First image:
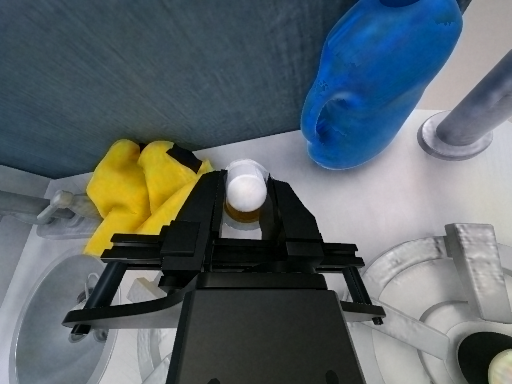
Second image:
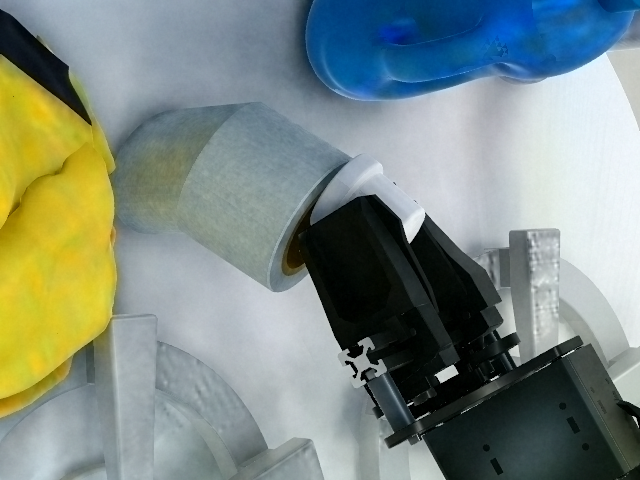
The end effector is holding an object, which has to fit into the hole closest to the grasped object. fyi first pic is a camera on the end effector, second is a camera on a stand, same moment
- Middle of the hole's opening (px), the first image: (247, 200)
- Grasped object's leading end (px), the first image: (244, 179)
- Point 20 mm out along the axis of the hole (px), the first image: (249, 212)
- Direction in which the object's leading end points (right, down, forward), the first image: [-0.12, -0.38, 0.92]
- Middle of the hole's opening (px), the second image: (316, 227)
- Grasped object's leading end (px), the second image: (338, 189)
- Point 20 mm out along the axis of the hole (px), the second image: (373, 264)
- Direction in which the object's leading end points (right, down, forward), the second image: [-0.76, -0.60, 0.25]
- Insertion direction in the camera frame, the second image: [-0.80, -0.52, 0.30]
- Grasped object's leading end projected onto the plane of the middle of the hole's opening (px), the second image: (332, 185)
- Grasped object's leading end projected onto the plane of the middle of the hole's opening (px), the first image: (243, 178)
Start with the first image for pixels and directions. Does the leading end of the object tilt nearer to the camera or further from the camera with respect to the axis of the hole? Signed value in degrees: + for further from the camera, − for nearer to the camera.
-6
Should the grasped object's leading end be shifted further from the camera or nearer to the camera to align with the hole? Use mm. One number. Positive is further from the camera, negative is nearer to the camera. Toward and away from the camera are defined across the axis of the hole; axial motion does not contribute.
14.3
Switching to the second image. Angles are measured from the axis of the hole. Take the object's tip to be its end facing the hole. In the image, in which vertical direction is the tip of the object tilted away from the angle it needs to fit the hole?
Up
